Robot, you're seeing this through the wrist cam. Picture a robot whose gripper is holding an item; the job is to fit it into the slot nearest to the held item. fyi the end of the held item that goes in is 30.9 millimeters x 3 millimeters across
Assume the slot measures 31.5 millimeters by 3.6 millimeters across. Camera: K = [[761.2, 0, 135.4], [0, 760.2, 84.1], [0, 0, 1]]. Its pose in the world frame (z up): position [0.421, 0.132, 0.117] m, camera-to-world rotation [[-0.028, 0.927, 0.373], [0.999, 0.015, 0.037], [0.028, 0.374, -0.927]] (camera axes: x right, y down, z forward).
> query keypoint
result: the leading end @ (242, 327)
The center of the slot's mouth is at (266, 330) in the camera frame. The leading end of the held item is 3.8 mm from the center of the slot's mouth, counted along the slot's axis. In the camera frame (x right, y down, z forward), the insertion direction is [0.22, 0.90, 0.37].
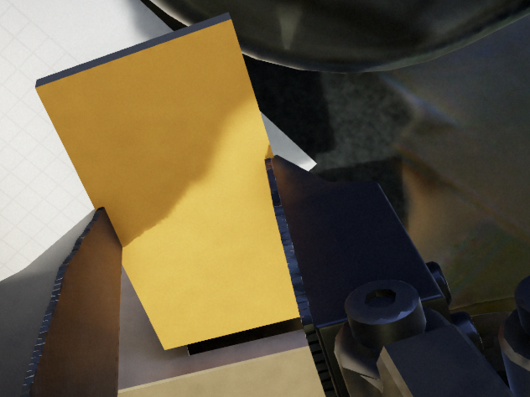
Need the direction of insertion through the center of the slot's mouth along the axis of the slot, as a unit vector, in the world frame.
[0.97, 0.25, 0.00]
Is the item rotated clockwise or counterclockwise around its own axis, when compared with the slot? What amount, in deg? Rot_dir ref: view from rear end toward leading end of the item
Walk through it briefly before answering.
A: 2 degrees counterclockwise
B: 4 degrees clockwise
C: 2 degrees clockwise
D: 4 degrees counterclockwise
Across its leading end, its midline runs from (166, 349) to (319, 305)
Matched to the slot, that would run from (167, 353) to (318, 302)
So it's rolled about 4° clockwise
Answer: B
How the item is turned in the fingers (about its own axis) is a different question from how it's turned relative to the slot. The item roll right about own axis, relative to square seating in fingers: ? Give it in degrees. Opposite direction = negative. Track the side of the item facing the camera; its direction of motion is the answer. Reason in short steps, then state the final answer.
Across its leading end, its midline runs from (166, 349) to (319, 305)
Square in the fingers, that would run from (166, 347) to (320, 307)
So it's rolled about 2° right
Answer: +2
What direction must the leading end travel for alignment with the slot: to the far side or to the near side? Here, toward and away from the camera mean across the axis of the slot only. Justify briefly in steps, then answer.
Leading end at (242, 327), slot at (266, 330)
Gap along the axis ≈ 3.8 mm
Pushed straight in, it lands at (245, 343)
Its miss has a component of 8.7 px to the near side
Scale that way ≈ 3.63 px/mm
Offset = 8.7 / 3.63 = 2.4 mm
Answer: far side
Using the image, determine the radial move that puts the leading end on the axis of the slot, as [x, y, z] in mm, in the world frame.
[-1.1, 4.4, -2.3]
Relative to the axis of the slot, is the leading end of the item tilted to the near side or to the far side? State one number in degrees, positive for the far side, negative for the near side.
+4
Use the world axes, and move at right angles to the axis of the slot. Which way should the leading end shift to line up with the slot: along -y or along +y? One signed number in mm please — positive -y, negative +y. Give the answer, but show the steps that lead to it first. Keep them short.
Move right ≈ 4.5 mm, along [-0.25, 0.97, 0.03]
Move to the far side ≈ 2.4 mm, along [-0.01, 0.03, -1.00]
y: 4.5 × 0.97 + 2.4 × 0.03 = 4.4 mm
Answer: -4.4
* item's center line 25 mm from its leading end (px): (203, 227)
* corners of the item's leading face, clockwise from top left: (166, 343), (317, 300), (321, 311), (167, 355)
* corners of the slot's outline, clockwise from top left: (186, 342), (342, 306), (348, 318), (188, 355)
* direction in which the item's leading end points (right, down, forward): [0.33, 0.84, 0.43]
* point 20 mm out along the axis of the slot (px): (249, 245)
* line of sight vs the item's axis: 46 degrees
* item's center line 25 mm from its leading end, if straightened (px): (218, 217)
